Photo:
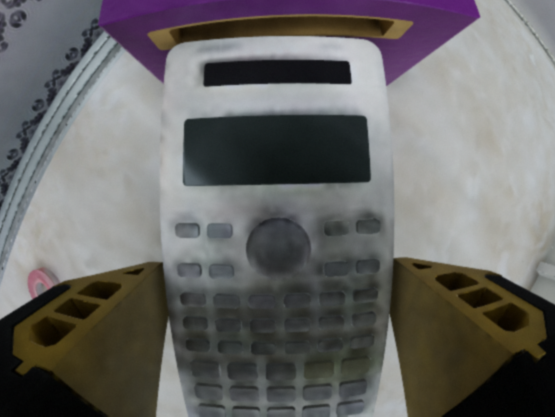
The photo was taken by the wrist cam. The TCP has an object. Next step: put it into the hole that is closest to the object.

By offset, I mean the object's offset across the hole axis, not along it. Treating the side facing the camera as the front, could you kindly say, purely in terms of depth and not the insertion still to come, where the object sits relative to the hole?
Behind it
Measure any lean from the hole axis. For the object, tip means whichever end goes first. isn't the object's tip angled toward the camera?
no
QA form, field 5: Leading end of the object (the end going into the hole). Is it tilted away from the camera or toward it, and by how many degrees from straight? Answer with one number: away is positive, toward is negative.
5°
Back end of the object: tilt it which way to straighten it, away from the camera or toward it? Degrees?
Away from the camera, 5°
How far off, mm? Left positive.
5 mm
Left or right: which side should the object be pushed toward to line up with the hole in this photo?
right
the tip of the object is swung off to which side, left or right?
right
